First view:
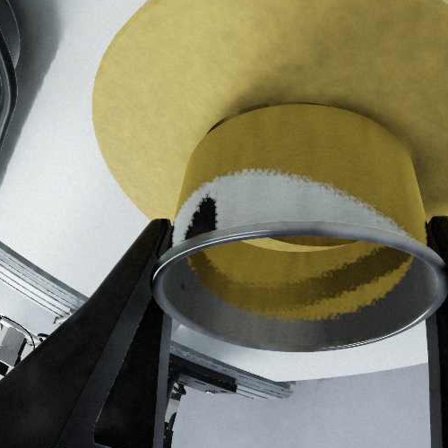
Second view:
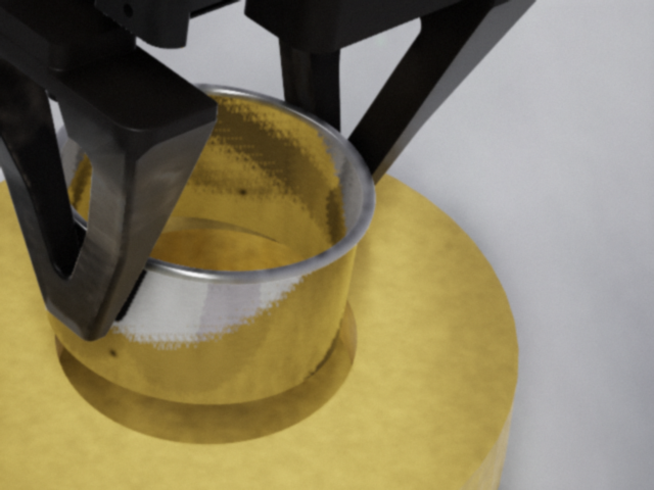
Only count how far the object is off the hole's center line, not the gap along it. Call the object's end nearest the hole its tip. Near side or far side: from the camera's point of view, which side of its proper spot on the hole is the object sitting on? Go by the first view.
Near side
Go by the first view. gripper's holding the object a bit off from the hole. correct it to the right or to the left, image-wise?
to the right
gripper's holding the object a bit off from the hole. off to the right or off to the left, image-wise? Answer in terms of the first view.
to the left
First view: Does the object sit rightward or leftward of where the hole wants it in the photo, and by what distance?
Leftward, 1 mm
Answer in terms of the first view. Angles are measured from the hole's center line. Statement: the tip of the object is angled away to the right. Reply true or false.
false
